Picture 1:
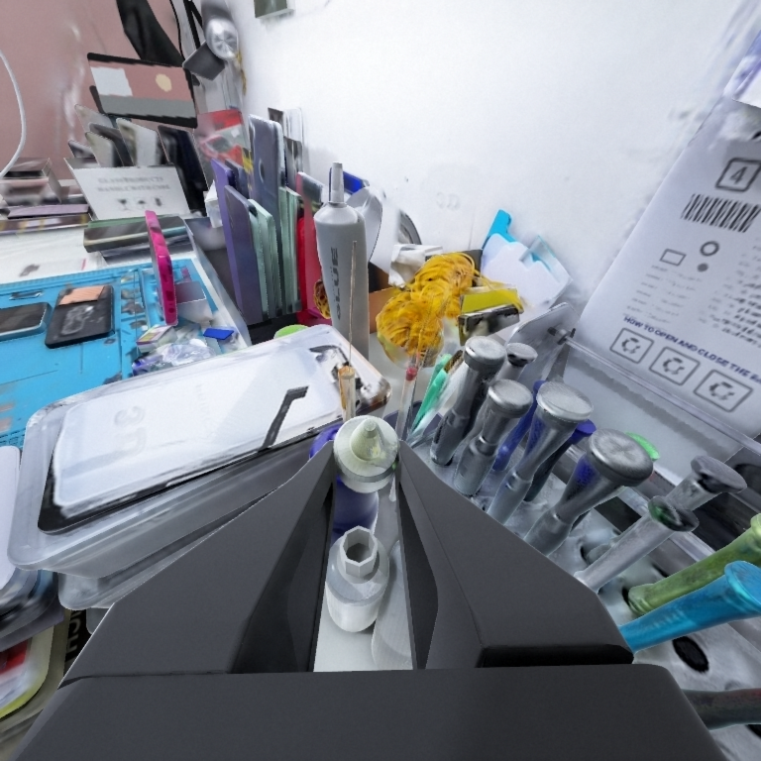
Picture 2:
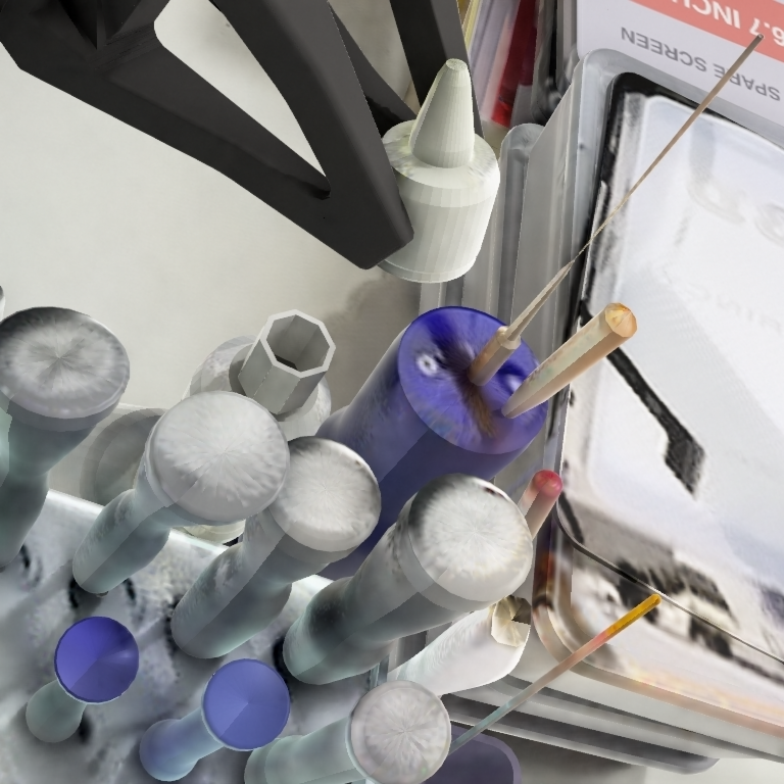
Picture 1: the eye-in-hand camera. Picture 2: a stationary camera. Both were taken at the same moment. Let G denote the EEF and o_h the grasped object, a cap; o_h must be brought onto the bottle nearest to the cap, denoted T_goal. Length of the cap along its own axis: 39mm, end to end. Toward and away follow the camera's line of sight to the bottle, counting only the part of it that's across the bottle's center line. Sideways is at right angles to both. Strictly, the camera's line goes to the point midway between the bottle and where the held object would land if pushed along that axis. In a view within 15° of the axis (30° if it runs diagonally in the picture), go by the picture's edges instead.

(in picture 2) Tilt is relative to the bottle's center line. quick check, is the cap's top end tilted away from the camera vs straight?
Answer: yes

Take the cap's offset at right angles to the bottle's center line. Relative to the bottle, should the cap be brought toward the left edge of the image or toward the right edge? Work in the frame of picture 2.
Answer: It should be brought toward the left edge.

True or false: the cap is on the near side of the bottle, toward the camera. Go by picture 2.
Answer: True

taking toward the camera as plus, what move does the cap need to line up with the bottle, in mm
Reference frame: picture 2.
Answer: -4.8 mm

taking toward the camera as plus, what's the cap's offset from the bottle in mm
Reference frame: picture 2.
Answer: +4.8 mm

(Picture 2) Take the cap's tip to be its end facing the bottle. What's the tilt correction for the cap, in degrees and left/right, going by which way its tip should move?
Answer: 15.8° left

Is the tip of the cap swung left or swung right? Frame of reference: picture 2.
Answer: It's swung right.

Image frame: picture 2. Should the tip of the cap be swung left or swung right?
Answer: It should be swung left.
